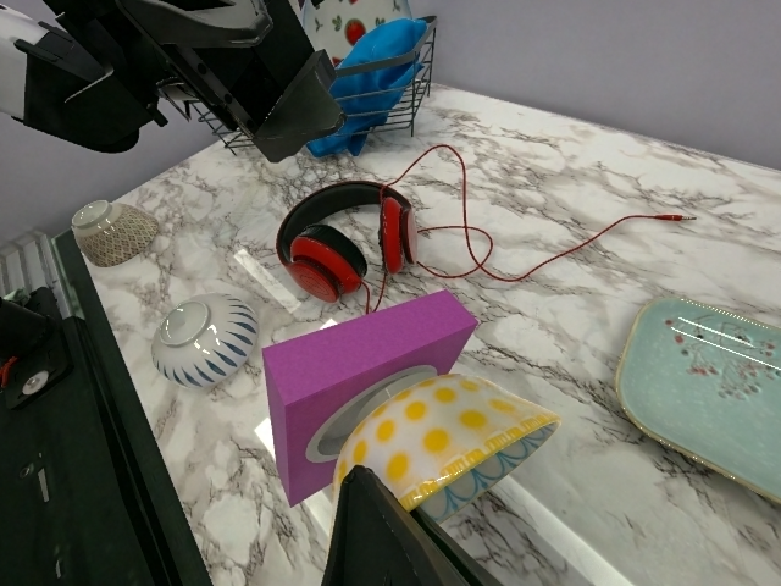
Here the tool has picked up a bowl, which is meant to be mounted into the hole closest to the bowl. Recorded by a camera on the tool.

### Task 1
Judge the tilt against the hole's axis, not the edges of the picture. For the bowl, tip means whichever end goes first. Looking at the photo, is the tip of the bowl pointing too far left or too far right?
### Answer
It's pointing too far right.

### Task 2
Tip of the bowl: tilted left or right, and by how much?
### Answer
Right by 4°

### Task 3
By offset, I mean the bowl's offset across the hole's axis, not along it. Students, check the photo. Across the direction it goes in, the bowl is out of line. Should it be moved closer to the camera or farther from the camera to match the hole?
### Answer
Farther

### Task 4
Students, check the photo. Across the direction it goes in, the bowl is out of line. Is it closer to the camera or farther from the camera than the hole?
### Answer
Closer

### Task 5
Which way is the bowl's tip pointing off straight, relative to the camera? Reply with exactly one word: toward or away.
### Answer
away

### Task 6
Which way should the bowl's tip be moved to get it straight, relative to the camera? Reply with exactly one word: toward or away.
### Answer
toward

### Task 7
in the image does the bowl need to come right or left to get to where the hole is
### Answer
left

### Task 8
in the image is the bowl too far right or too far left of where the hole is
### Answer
too far right
